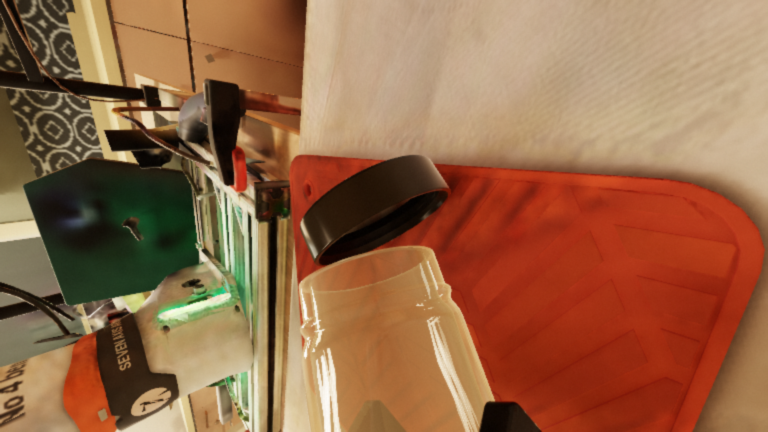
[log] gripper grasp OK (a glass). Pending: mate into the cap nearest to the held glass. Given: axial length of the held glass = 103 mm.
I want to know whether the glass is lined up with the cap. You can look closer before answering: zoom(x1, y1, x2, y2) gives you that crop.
zoom(170, 72, 530, 432)
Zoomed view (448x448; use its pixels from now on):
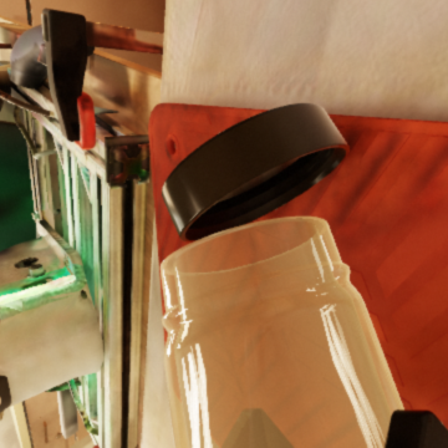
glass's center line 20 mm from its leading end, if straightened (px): [283, 321]
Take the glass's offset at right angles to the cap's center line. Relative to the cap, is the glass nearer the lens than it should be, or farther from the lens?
Farther
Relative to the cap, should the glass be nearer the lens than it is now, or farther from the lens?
Nearer
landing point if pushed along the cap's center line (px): [232, 219]
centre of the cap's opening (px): [268, 197]
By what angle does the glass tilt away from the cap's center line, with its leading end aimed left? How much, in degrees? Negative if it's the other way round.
-12
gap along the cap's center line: 9.3 mm
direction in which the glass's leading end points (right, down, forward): [-0.26, -0.87, 0.41]
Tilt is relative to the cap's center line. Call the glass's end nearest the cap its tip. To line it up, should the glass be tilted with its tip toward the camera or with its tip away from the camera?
Tilt it 10° with its tip toward the camera.
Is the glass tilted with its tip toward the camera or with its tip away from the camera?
It's tilted 10° with its tip away from the camera.
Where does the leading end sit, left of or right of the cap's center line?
left
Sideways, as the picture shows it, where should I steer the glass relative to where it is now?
Further right
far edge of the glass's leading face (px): [256, 263]
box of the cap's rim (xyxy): [185, 147, 346, 240]
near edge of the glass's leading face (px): [232, 227]
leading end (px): [247, 249]
